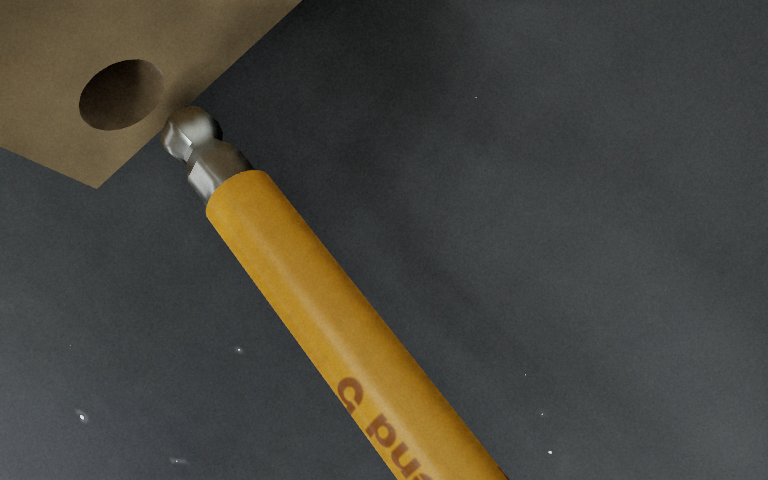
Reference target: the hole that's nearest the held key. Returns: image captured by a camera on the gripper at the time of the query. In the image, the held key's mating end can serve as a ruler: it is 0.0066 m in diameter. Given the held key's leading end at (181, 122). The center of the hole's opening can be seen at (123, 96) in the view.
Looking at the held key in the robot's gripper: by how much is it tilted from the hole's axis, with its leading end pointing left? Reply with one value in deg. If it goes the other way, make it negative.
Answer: -1
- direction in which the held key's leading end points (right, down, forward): [-0.60, -0.72, 0.34]
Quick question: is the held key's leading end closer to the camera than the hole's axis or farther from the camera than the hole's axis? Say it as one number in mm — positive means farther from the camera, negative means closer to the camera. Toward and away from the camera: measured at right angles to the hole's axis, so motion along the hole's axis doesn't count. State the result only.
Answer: 6.0
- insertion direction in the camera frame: [-0.61, -0.72, 0.33]
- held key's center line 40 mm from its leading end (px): (403, 414)
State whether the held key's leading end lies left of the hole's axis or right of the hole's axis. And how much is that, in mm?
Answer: right, 3.2 mm
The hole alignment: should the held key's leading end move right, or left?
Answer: left
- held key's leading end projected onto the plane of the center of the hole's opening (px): (171, 109)
